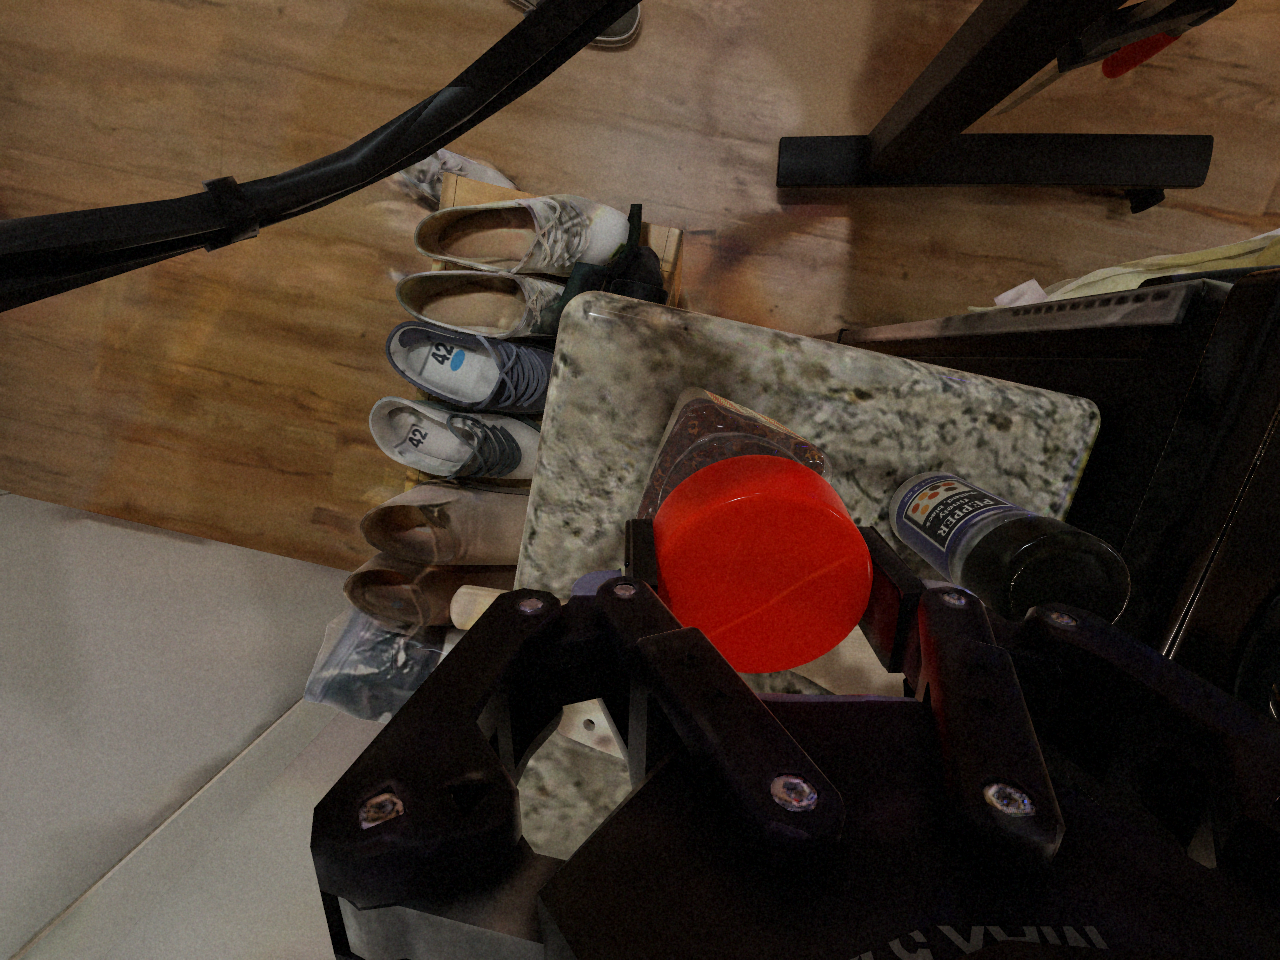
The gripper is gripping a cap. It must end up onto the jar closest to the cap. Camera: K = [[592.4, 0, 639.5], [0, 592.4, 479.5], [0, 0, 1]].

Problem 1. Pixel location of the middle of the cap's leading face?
[747, 545]

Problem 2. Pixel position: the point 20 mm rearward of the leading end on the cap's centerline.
[759, 588]

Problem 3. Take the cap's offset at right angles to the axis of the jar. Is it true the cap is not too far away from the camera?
No

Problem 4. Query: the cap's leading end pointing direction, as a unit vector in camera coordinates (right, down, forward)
[0.01, -0.43, 0.90]

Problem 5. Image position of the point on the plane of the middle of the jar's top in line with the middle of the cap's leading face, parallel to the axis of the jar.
[744, 536]

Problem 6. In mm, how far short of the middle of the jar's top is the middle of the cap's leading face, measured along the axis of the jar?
8 mm

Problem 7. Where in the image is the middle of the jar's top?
[742, 529]

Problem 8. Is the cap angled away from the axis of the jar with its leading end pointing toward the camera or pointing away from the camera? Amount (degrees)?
toward, 14°

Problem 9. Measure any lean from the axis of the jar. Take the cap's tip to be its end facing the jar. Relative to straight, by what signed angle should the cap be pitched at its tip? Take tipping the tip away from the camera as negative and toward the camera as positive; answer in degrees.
-14°
